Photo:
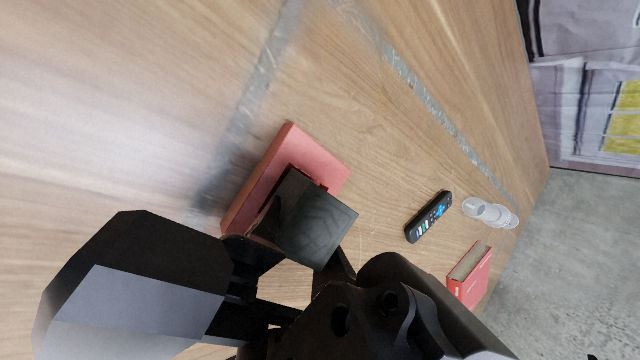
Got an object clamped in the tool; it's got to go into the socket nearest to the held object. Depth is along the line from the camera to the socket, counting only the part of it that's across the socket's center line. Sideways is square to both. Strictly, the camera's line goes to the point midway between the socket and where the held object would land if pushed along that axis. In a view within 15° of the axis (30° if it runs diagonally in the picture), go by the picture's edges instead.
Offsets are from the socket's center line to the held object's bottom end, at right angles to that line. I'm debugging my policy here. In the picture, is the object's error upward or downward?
Downward

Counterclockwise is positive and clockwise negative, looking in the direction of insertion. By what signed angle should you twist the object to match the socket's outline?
+2°

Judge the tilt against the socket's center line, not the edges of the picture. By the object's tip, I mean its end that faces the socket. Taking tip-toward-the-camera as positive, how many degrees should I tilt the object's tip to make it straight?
7 degrees

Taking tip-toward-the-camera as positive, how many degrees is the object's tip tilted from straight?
-7 degrees
